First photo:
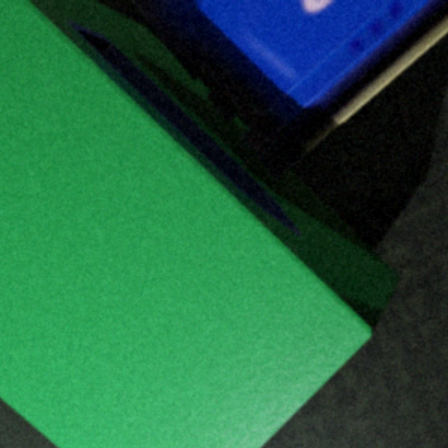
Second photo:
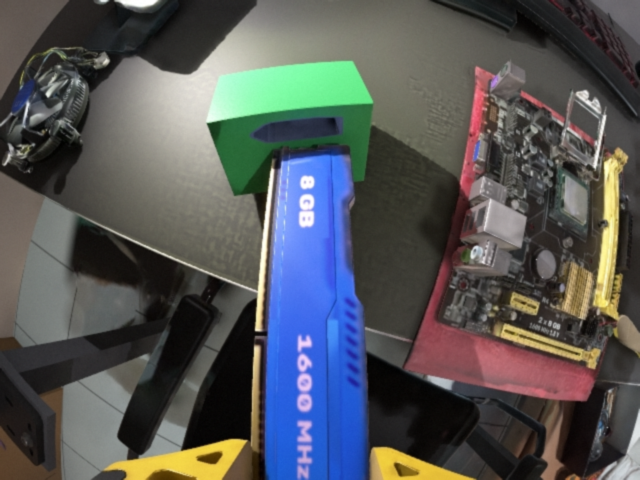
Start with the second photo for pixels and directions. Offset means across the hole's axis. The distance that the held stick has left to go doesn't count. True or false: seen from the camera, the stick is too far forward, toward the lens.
False
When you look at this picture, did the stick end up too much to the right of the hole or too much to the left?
right
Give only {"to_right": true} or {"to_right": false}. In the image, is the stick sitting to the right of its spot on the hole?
{"to_right": true}
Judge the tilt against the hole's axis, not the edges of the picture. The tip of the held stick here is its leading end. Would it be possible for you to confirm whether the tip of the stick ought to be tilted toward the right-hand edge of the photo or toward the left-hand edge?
It ought to be tilted toward the left-hand edge.
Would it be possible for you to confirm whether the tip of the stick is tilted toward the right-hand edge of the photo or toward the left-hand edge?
It is tilted toward the right-hand edge.
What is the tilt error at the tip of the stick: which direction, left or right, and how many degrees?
Right, 6.7°
